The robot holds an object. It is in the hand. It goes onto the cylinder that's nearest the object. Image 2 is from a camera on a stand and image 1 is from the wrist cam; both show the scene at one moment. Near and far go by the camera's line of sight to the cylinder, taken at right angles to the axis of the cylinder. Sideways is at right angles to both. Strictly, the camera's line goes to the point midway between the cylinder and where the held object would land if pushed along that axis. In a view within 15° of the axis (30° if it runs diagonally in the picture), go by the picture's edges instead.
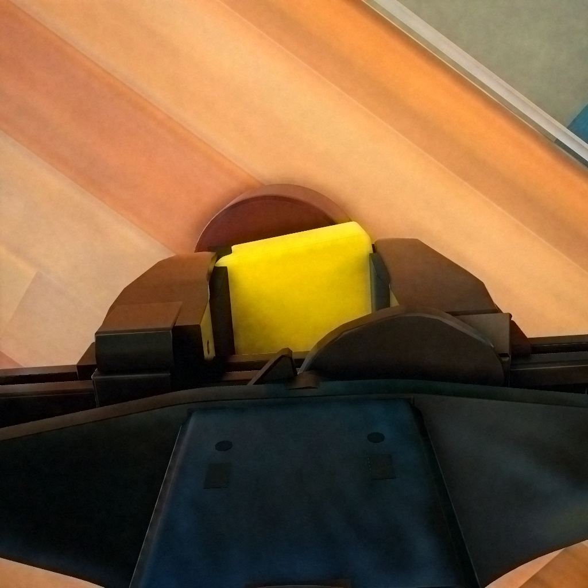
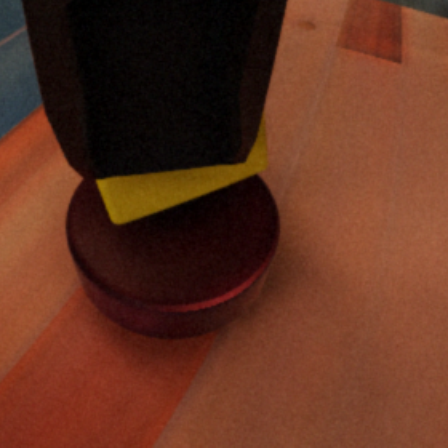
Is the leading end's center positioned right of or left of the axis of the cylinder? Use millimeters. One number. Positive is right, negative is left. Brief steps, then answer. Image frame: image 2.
Leading end at (169, 154), cylinder at (173, 210)
Gap along the axis ≈ 6.7 mm
Pushed straight on, it lands at (168, 176)
Its miss has a component of 4.9 px left
Scale that way ≈ 5.02 px/mm
Offset = 4.9 / 5.02 = 1.0 mm
Answer: -1.0
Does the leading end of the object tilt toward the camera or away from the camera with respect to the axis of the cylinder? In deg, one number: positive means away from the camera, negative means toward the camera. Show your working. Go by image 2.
Leading end at (169, 154)
10 mm back along its center line: (159, 112)
If it were straight, that would be at (169, 115)
The difference has a component of 4.6 px away from the camera
At about 3.52 px/mm, that's 4.6 / 3.52 = 1.3 mm
Its tail end leans asin(1.3 / 10) = 7° that way, so its leading end points toward the camera
Answer: -7
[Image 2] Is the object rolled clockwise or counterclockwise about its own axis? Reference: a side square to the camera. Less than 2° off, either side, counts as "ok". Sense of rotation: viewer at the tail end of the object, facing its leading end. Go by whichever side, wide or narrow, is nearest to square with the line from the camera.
counterclockwise
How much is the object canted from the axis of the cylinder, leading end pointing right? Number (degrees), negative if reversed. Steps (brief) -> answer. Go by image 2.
Leading end at (169, 154)
10 mm back along its center line: (159, 112)
If it were straight, that would be at (169, 115)
The difference has a component of 10.3 px left
At about 5.48 px/mm, that's 10.3 / 5.48 = 1.9 mm
Its tail end leans asin(1.9 / 10) = 11° that way, so its leading end points right
Answer: +11
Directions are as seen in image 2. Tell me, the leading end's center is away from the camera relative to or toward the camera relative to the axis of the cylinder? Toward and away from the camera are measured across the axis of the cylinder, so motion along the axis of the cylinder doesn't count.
away
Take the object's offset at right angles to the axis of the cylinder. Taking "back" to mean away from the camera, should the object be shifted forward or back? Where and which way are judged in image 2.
forward
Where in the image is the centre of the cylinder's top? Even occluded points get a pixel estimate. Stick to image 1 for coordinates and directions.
(273, 282)
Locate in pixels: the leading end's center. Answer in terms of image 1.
(305, 294)
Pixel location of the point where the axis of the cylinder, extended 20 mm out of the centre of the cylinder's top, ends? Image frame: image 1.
(254, 312)
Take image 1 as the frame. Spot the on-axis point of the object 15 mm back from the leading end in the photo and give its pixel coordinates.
(305, 307)
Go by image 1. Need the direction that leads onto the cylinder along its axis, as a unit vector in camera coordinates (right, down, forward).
[0.17, -0.34, 0.93]
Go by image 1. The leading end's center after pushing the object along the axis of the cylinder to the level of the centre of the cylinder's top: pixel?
(310, 285)
